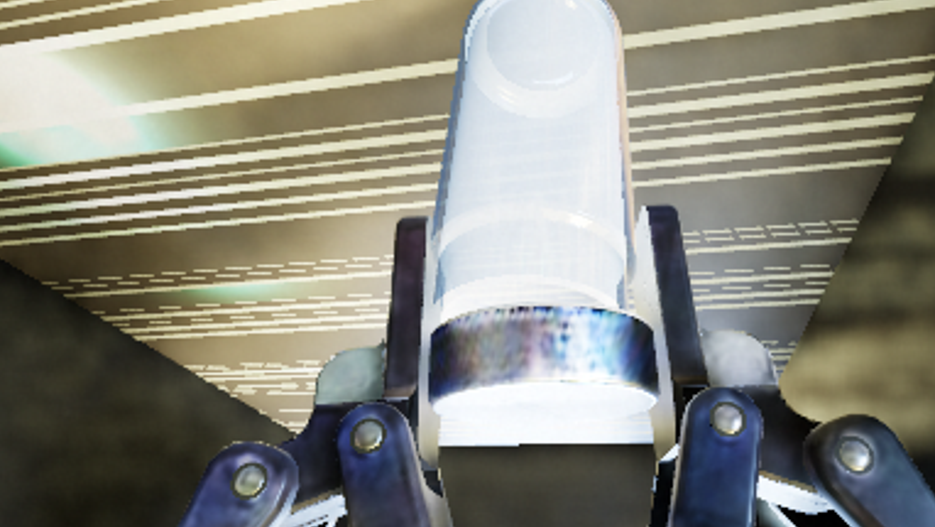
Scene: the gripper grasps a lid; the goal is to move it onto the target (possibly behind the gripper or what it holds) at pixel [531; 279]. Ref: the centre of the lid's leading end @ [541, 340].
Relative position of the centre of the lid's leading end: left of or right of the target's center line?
Right

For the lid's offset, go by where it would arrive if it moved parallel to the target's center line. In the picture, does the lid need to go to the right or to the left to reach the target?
It needs to go to the left.

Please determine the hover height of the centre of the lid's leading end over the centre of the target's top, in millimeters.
12.7 mm

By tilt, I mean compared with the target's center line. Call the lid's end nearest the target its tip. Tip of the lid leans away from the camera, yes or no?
No

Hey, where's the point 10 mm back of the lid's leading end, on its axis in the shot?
[542, 389]

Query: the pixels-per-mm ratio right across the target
4.8

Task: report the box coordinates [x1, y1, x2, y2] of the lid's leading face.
[428, 300, 653, 368]

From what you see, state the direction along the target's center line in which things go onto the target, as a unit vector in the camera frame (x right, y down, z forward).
[0.04, -0.87, 0.49]

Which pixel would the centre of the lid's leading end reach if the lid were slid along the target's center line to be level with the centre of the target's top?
[543, 287]

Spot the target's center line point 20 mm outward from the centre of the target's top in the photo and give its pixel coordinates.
[527, 367]

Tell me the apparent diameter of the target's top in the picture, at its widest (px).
204 px

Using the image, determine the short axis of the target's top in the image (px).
113 px

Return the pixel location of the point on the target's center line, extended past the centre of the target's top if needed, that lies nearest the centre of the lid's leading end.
[529, 333]

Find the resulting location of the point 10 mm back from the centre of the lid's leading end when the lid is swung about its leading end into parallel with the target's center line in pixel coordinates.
[539, 386]

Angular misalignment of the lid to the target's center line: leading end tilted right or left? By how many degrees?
Left, 3.8°

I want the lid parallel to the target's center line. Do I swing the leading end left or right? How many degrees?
Right, 3.8°
